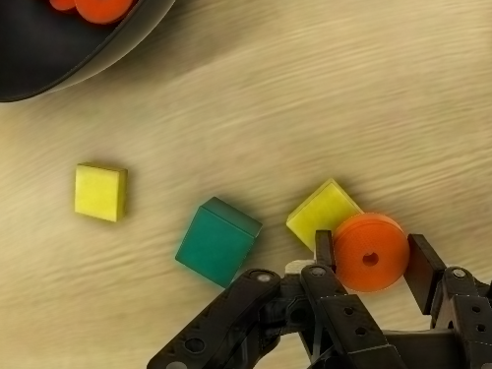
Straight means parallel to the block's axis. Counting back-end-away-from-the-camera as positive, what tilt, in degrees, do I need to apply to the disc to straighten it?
-8 degrees
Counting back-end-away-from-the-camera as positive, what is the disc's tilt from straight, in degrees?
8 degrees
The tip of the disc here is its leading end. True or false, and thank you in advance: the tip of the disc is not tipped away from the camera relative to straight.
True
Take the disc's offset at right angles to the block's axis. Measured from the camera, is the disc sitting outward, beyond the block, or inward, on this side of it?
Outward
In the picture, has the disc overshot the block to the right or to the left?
It has overshot to the right.
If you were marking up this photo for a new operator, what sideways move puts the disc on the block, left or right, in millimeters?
Left, 15.7 mm
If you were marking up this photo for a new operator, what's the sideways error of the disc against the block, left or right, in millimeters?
Right, 15.7 mm
